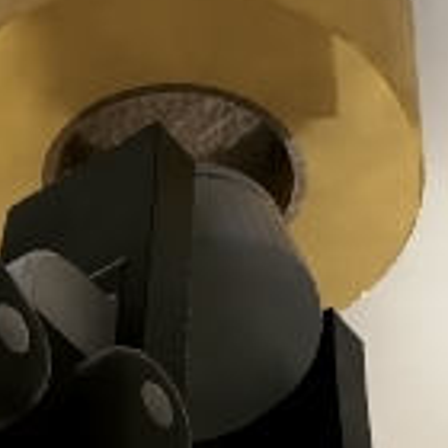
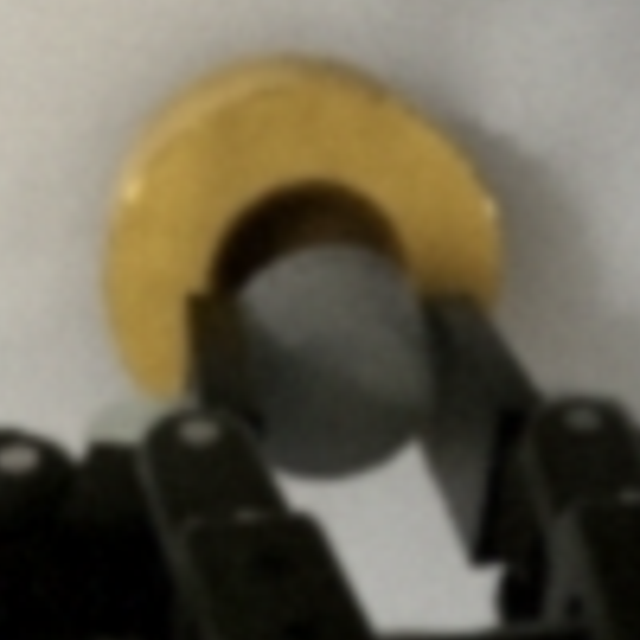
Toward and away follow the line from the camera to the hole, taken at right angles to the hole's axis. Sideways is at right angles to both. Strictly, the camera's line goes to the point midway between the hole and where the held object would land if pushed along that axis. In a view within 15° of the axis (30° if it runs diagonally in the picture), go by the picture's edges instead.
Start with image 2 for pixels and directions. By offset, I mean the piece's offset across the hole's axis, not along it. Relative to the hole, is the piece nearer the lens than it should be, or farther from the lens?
Farther

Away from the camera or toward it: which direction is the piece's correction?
Toward the camera.

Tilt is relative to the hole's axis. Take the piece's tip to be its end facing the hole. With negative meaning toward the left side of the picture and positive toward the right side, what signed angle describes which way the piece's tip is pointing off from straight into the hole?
+7°

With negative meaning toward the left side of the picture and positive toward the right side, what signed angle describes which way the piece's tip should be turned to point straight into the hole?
-7°

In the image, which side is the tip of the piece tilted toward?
Right

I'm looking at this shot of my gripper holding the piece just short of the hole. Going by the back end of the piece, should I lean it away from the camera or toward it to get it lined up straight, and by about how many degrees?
Toward the camera, 18°

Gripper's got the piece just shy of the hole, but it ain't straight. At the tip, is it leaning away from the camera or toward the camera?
Toward
